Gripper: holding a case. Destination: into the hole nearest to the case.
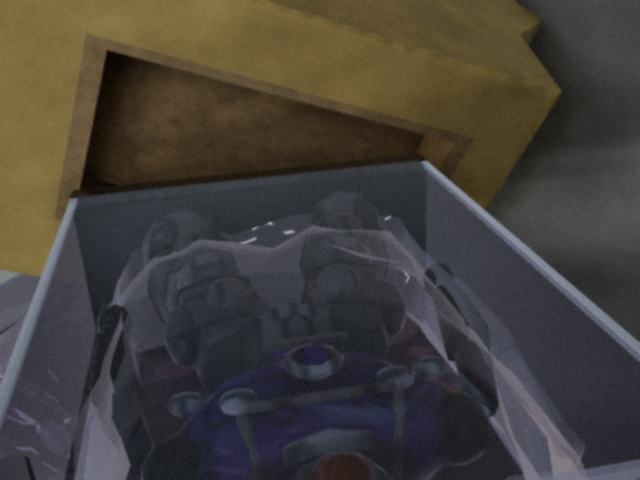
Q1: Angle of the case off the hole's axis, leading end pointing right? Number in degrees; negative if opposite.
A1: -5
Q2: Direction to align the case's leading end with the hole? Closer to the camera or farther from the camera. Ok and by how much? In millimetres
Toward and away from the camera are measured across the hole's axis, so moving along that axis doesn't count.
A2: closer, 16.1 mm
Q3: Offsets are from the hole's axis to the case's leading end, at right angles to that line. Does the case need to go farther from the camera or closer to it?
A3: Closer to the camera, by 16.1 mm.
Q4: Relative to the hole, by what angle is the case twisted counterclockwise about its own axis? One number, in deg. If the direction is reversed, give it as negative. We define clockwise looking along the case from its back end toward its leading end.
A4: +20
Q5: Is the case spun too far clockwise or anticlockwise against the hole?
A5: anticlockwise
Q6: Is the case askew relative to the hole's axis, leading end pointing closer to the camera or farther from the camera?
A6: farther
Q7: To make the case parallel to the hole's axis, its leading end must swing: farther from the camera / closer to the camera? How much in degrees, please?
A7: closer, 18°
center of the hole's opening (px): (263, 178)
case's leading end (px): (260, 257)
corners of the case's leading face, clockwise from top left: (72, 190), (420, 153), (419, 314), (105, 358)
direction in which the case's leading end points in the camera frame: [-0.19, -0.38, 0.91]
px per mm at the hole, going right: 4.0
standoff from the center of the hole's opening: 11.6 mm
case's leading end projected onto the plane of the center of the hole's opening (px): (258, 228)
